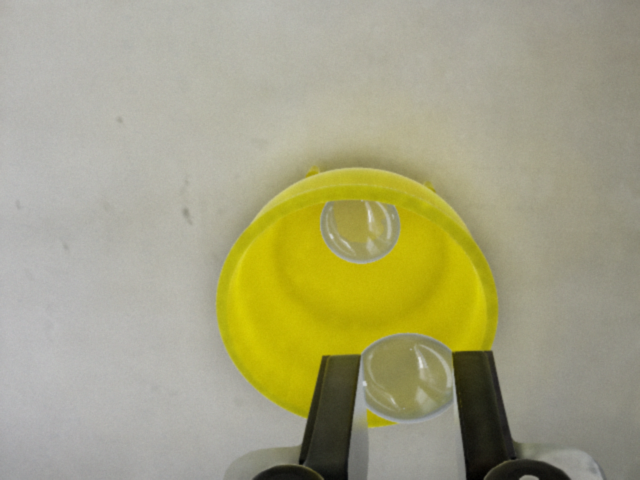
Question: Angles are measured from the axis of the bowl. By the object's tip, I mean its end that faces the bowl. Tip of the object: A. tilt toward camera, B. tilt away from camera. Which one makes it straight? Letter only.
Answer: B

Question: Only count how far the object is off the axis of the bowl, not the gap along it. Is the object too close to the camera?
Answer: Yes.

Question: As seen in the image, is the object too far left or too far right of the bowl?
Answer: Too far right
